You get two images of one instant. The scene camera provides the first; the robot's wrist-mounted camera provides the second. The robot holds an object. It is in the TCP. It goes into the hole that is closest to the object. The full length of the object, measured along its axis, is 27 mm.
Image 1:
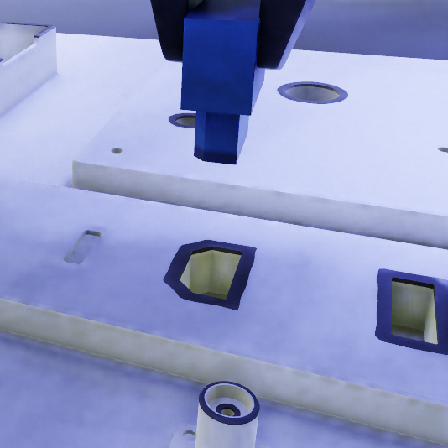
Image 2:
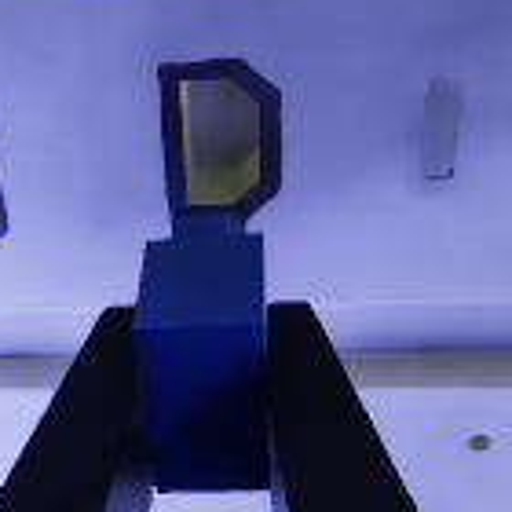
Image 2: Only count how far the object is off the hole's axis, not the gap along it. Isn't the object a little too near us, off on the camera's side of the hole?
No
